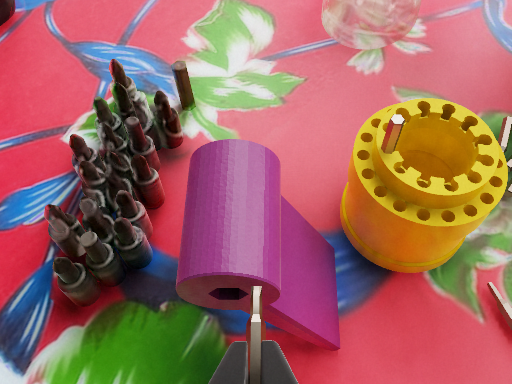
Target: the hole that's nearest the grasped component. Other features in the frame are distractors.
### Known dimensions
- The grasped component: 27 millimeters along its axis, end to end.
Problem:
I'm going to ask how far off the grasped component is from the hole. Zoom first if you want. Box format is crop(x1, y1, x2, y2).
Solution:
crop(190, 224, 350, 384)
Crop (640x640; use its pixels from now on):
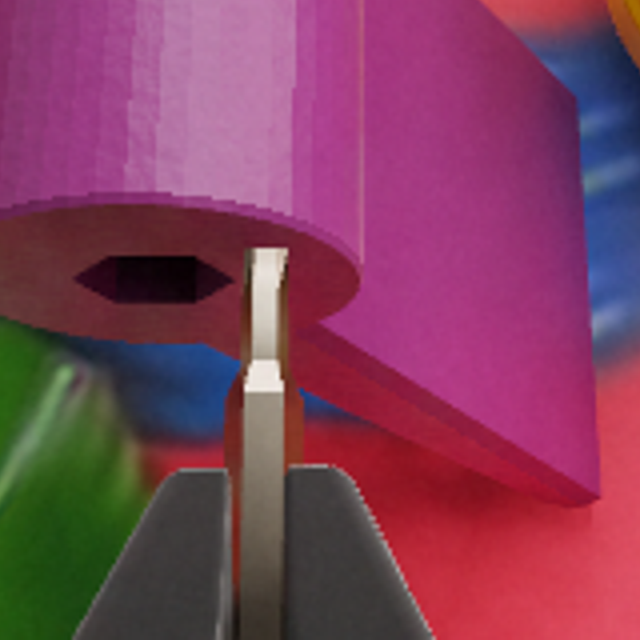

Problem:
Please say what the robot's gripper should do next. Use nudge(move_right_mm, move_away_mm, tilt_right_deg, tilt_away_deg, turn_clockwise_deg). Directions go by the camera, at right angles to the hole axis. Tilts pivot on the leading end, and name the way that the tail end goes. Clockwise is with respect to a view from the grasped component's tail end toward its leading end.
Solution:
nudge(-6.9, 7.8, -1, -1, 0)
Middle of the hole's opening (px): [153, 280]
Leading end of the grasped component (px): [266, 249]
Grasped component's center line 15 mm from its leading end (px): [262, 507]
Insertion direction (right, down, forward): [0.02, -0.86, 0.51]
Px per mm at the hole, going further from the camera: 5.3
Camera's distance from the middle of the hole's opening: 12.8 cm
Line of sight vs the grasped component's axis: 71.2 degrees
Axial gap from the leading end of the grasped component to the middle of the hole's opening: 1 mm
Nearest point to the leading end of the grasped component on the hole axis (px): [152, 288]
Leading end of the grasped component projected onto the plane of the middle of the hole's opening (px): [266, 240]
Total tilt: 1.4 degrees
